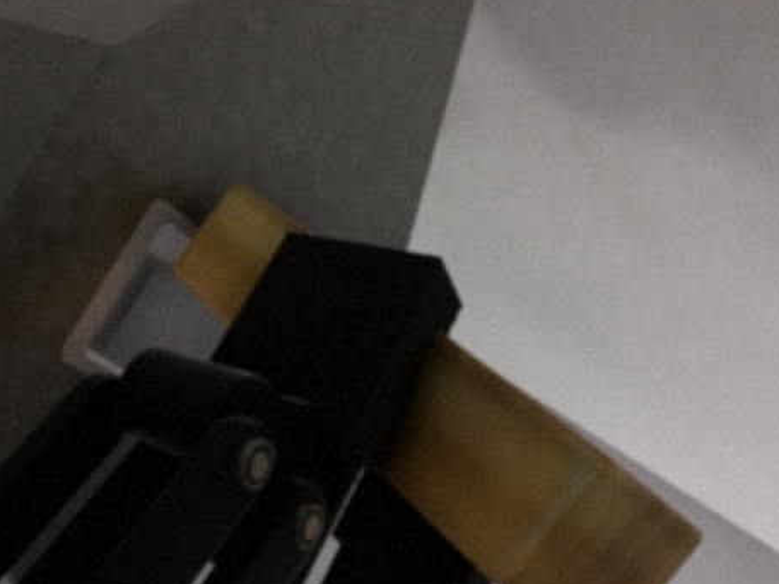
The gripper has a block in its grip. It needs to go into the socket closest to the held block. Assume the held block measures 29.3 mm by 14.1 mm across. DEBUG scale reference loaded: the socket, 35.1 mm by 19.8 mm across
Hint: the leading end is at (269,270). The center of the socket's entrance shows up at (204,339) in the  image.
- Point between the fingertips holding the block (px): (422,368)
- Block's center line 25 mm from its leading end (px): (384,366)
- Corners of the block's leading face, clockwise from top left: (234,176), (358,273), (299,349), (166,266)
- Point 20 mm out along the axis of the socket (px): (307,394)
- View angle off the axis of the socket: 47°
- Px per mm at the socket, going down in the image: 7.2
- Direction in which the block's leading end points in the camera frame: [-0.53, -0.46, 0.71]
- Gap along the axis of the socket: 5.6 mm
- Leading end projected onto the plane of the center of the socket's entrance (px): (241,258)
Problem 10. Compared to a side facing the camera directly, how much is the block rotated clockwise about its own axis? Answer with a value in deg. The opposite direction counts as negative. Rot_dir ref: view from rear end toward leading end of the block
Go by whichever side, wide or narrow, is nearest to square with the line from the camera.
-4
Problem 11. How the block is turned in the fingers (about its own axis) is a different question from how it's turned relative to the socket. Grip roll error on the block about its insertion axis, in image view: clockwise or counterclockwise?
counterclockwise
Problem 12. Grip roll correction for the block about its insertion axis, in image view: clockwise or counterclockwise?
clockwise
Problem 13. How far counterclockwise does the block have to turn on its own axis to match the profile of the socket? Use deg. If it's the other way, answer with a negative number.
-3
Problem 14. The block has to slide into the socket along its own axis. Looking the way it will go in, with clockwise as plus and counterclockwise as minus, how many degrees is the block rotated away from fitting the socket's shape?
-3°
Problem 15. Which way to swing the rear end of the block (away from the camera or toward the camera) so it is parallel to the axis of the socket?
Away
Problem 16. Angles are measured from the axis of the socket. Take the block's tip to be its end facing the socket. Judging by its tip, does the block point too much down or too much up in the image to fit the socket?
up
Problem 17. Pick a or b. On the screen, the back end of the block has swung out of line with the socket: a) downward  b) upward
a
